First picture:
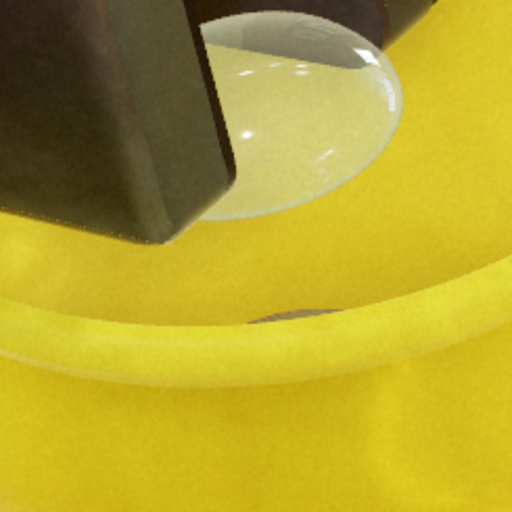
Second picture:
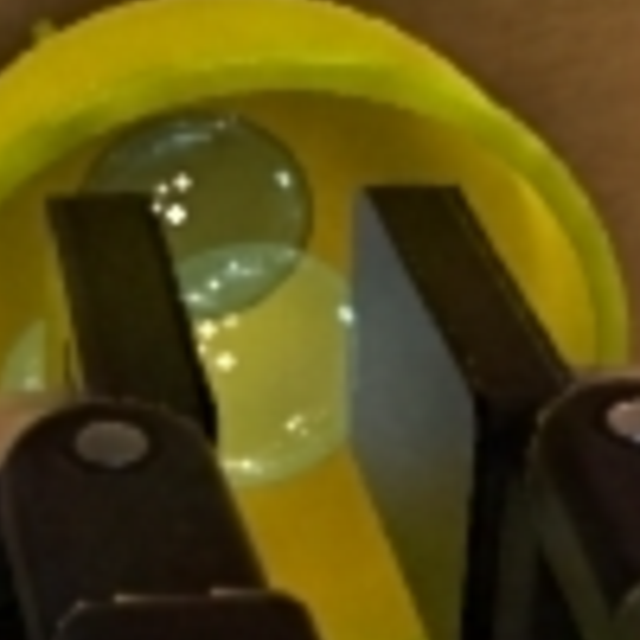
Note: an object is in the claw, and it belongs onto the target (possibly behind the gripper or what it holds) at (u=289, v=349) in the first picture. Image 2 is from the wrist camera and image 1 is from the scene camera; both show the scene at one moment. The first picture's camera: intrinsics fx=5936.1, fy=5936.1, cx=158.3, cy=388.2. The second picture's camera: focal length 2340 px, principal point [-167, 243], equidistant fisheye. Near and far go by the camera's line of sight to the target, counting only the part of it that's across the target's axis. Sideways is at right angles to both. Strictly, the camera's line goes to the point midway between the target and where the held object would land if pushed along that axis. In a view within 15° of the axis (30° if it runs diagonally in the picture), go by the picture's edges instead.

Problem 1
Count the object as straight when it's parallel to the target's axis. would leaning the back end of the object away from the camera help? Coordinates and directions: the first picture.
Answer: no
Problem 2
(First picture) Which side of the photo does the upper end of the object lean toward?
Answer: The left.
